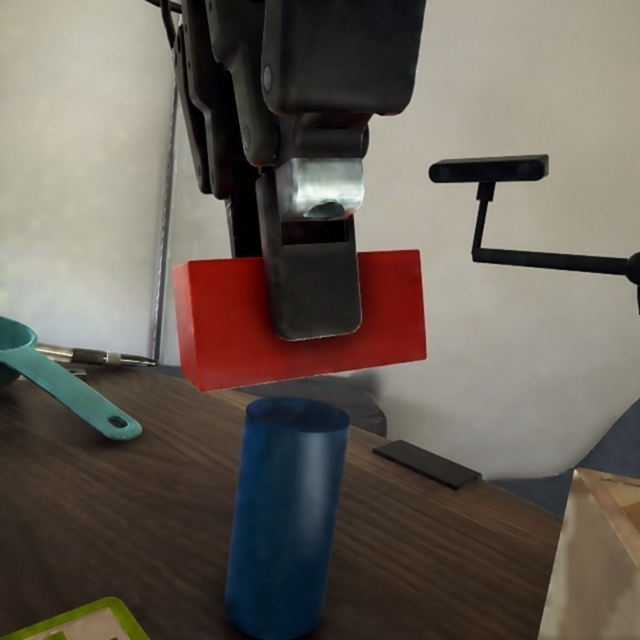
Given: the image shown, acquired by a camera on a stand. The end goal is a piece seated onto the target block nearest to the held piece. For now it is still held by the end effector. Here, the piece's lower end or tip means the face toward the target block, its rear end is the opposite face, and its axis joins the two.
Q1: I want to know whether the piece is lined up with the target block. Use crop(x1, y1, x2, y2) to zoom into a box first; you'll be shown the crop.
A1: crop(160, 230, 480, 550)
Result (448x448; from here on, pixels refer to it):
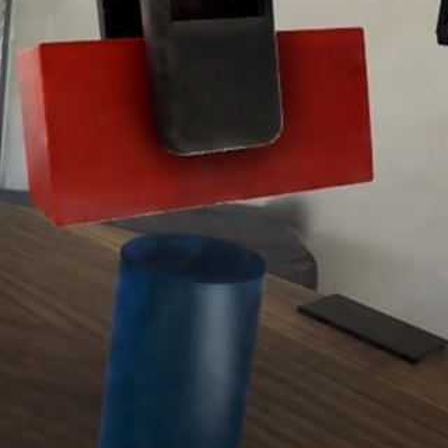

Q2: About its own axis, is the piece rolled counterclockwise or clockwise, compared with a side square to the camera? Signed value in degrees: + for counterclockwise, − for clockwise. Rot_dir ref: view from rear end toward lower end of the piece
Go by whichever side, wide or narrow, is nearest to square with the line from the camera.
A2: 20

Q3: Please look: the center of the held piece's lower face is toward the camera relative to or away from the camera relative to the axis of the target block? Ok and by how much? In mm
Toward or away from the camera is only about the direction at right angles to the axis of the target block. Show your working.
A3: Lower end at (199, 192), target block at (194, 255)
Gap along the axis ≈ 13.8 mm
Pushed straight on, it lands at (191, 261)
Its miss has a component of 6.4 px toward the camera
Scale that way ≈ 1.68 px/mm
Offset = 6.4 / 1.68 = 3.8 mm
Final answer: 3.8 mm toward

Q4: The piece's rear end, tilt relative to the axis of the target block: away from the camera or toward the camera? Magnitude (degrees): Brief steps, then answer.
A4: If it were straight, the piece would be seen about 76° from end-on
It's seen about 81° from end-on
Its rear end leans 81 - 76 = 5° away from the camera, so its lower end points toward the camera
Final answer: 5° away

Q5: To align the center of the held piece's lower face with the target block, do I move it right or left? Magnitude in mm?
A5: 0.4 mm right

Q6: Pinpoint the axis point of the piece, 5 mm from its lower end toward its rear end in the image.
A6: (197, 167)

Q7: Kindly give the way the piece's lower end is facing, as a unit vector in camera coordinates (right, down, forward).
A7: [0.07, 0.99, 0.08]

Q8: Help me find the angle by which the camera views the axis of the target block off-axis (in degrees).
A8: 71

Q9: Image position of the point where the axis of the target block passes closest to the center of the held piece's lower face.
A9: (202, 188)

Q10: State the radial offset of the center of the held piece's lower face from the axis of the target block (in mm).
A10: 3.9
